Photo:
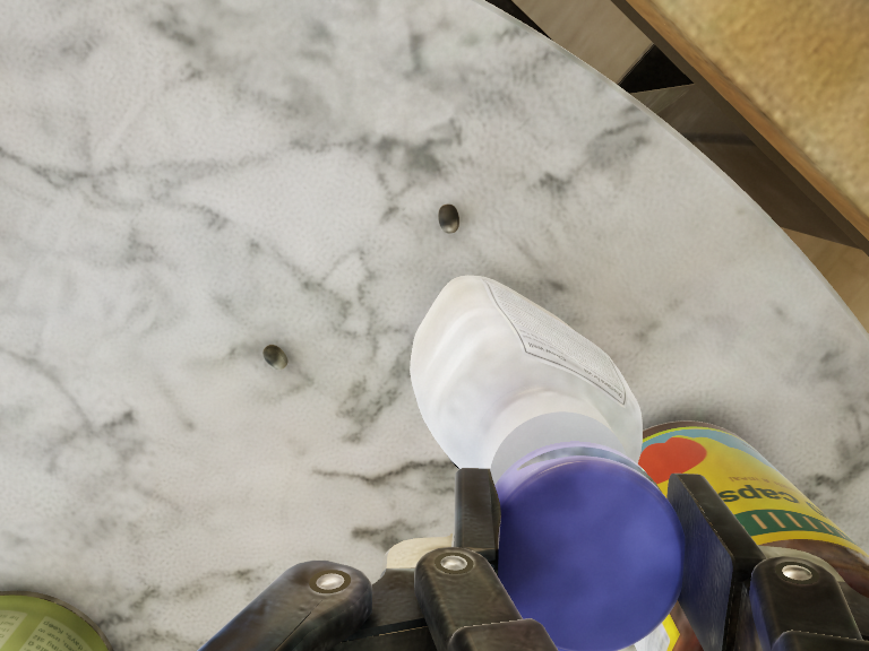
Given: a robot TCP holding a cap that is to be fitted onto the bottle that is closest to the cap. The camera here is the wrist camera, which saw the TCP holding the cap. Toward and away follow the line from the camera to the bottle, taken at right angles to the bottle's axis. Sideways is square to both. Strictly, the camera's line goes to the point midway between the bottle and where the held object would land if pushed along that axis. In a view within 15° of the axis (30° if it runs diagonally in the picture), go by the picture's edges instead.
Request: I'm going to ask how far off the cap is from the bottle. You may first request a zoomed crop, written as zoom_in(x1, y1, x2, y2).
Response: zoom_in(410, 281, 780, 651)
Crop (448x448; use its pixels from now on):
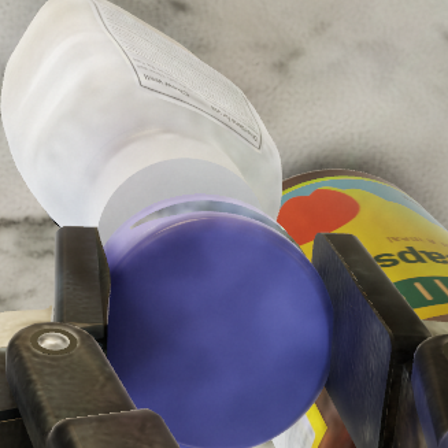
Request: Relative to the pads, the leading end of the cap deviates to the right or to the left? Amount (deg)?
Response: 0 degrees
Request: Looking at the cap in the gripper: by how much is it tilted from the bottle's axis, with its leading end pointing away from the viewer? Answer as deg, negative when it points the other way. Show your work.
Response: If it were straight, the cap would be seen about 30° from end-on
It's seen about 23° from end-on
Its tail end leans 30 - 23 = 7° toward the viewer, so its leading end points away from the viewer
=> 7
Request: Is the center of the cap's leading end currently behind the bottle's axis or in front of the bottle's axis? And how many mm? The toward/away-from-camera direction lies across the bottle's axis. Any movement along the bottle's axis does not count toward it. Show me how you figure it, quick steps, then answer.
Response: Leading end at (200, 305), bottle at (181, 239)
Gap along the axis ≈ 31.1 mm
Pushed straight on, it lands at (169, 230)
Its miss has a component of 13.0 px toward the viewer
Scale that way ≈ 4.52 px/mm
Offset = 13.0 / 4.52 = 2.9 mm
=> 2.9 mm in front
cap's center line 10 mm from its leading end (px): (210, 329)
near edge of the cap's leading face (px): (156, 201)
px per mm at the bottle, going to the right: 4.9
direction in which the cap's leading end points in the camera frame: [0.01, -0.12, 0.99]
